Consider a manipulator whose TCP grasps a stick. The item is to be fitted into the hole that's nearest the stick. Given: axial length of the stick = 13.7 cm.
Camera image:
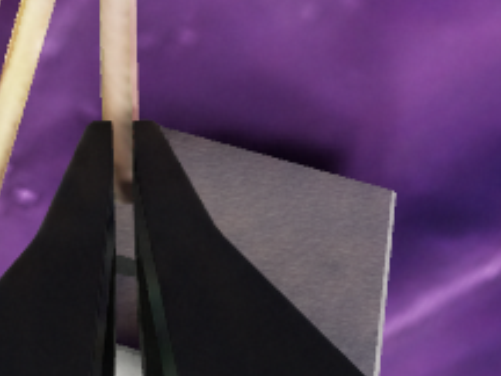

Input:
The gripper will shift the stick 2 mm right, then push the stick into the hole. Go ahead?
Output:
No. Tilt the stick's tail end 10 degrees right and 7 degrees away from the camera, pivoting on its leading end. Then make that move, and push it straight in.
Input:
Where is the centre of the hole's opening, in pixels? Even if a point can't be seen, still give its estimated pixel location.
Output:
[122, 265]
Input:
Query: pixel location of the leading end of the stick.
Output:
[121, 196]
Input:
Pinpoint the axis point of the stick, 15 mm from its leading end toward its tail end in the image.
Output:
[120, 111]
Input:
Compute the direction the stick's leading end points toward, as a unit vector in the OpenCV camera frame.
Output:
[-0.01, 0.82, 0.57]
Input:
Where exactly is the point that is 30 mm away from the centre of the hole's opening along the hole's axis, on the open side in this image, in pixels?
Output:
[162, 88]
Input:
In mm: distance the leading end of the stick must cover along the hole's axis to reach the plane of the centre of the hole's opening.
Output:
12 mm
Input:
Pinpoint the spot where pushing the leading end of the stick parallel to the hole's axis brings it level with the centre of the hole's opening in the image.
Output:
[107, 262]
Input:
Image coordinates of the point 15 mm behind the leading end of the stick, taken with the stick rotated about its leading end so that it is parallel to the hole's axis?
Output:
[141, 106]
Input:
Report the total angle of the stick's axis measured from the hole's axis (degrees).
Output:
12
